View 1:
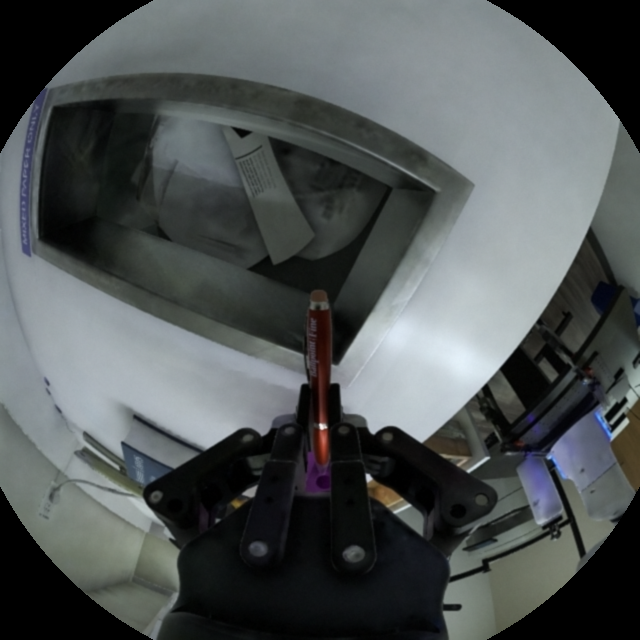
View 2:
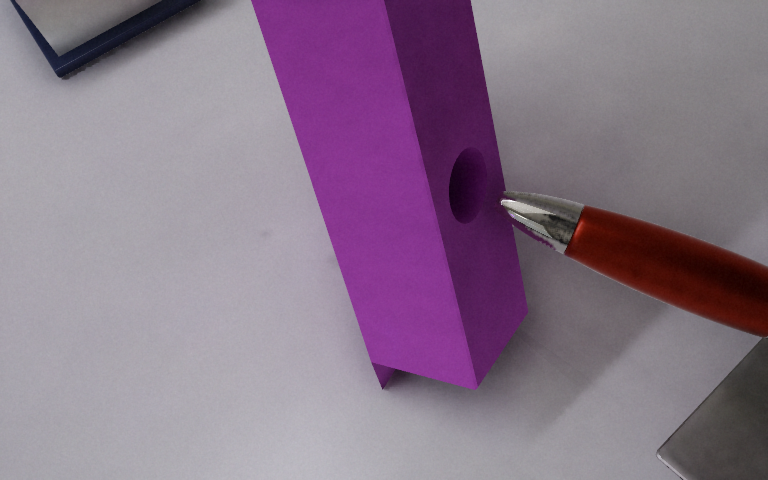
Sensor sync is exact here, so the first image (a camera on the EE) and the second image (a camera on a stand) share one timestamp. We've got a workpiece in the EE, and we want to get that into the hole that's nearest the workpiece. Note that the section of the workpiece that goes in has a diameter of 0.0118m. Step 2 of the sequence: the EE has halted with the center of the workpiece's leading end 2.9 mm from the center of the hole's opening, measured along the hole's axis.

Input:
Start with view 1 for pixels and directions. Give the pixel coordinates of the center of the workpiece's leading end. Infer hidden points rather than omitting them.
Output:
(322, 472)

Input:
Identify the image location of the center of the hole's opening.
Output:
(324, 480)

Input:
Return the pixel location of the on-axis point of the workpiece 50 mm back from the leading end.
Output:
(322, 425)

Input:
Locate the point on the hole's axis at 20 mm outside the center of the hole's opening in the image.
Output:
(325, 477)

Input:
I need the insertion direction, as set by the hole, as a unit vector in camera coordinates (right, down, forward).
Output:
[0.00, 0.68, 0.73]

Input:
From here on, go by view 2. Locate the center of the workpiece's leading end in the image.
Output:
(496, 200)

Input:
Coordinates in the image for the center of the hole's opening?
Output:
(468, 185)

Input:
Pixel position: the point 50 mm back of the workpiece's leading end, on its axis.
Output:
(759, 302)

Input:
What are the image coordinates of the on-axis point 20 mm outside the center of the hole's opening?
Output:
(571, 197)

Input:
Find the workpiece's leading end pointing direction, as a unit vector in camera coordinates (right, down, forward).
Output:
[-0.92, -0.37, 0.15]

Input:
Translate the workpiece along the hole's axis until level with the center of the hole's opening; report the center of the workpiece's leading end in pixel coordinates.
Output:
(483, 198)

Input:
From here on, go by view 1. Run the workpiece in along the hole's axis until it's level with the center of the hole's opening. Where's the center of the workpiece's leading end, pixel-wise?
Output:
(322, 472)

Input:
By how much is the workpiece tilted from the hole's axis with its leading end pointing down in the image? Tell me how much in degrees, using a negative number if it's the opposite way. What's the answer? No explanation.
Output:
28

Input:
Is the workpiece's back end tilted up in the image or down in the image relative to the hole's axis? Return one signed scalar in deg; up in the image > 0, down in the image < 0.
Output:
28

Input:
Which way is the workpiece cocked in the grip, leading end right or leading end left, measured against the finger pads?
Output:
left

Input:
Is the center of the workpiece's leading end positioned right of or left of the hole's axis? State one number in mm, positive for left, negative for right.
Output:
1.8

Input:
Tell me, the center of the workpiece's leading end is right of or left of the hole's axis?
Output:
left

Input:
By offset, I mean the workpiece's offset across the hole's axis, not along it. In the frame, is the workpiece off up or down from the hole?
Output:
up

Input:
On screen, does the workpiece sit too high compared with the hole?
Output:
Yes

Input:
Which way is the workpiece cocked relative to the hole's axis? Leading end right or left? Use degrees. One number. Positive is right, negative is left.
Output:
1
